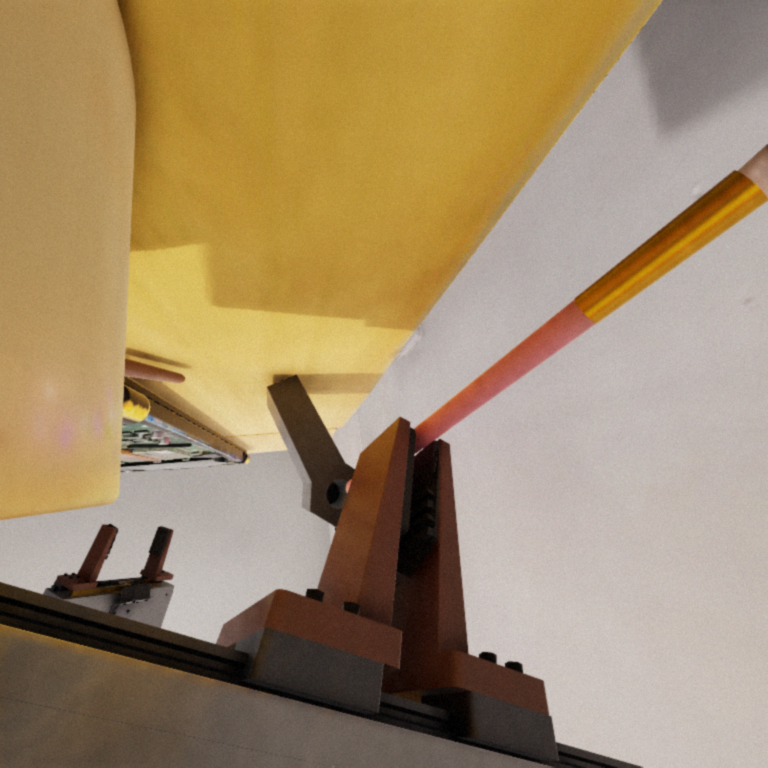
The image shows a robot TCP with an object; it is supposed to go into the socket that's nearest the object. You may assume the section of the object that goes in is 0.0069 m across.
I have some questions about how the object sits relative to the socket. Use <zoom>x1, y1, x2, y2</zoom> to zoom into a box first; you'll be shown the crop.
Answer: <zoom>300, 450, 400, 550</zoom>
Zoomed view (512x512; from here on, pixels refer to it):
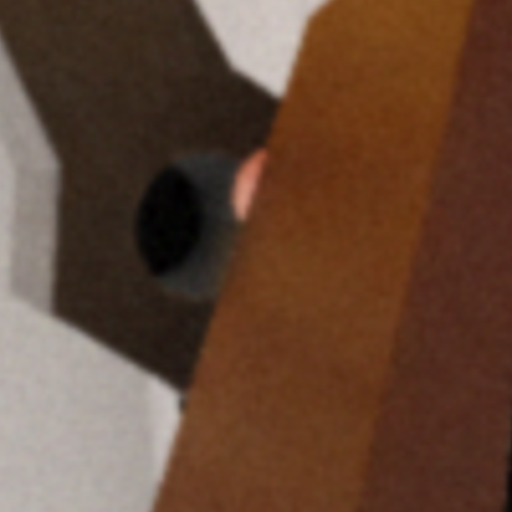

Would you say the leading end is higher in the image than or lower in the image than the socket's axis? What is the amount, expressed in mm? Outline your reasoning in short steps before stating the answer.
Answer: Leading end at (258, 205), socket at (204, 224)
Gap along the axis ≈ 1.5 mm
Pushed straight in, it lands at (254, 205)
Its miss has a component of 18.3 px up in the image
Scale that way ≈ 12.52 px/mm
Offset = 18.3 / 12.52 = 1.5 mm
So: Higher, 1.5 mm

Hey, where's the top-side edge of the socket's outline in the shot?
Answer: (207, 152)

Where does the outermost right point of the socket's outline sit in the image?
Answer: (273, 224)

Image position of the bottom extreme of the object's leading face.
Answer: (263, 242)

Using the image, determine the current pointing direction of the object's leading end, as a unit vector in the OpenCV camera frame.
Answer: [-0.54, 0.55, 0.64]

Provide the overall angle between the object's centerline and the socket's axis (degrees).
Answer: 27 degrees
